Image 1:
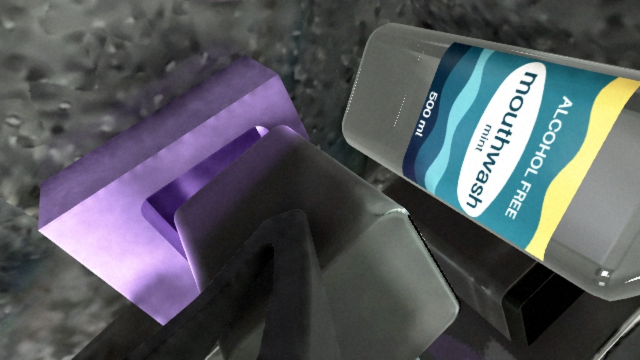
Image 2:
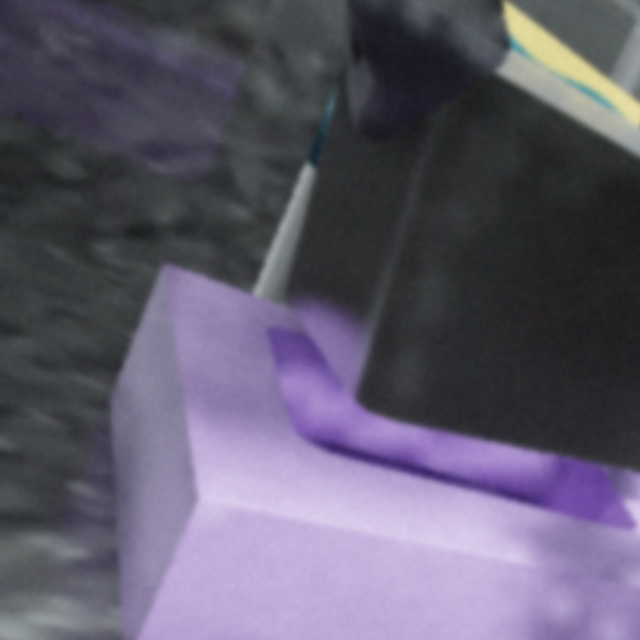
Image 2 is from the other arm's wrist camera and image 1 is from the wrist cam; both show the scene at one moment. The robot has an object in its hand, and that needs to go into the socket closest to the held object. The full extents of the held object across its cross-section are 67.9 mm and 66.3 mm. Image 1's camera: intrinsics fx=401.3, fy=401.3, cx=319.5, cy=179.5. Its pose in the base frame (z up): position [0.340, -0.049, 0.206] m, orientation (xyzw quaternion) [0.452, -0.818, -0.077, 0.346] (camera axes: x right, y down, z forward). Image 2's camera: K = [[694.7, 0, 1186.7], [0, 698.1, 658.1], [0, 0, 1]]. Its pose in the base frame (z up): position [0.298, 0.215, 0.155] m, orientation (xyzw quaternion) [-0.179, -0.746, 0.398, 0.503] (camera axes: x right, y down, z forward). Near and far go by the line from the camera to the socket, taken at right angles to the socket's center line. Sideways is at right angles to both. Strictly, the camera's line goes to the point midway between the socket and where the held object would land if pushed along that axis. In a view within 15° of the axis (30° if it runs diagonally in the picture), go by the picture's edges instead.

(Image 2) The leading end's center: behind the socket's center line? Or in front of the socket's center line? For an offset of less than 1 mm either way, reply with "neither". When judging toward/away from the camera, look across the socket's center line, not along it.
behind
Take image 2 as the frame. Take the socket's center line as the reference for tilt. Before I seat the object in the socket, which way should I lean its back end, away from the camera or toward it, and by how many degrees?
Away from the camera, by 2.0 degrees.
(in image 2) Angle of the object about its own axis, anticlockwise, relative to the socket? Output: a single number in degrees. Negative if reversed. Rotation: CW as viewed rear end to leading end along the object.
6.8
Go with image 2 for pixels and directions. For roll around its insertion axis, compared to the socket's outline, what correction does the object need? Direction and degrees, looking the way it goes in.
Clockwise 6.8°
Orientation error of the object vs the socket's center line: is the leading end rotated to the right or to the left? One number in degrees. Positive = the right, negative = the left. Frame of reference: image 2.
4.6
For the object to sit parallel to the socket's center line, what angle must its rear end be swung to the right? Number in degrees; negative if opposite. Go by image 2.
4.6
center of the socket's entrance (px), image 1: [237, 211]
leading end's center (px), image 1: [269, 213]
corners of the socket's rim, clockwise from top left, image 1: [133, 207], [262, 120], [316, 215], [216, 290]
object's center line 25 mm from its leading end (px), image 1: [289, 239]
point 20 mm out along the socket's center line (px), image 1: [253, 233]
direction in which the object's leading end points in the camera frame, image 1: [-0.46, -0.38, 0.80]
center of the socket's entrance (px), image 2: [469, 436]
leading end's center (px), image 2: [493, 393]
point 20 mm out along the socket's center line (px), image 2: [499, 377]
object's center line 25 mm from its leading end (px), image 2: [520, 317]
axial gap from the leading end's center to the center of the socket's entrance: 10 mm
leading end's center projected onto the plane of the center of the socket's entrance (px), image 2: [478, 422]
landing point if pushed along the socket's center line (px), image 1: [261, 203]
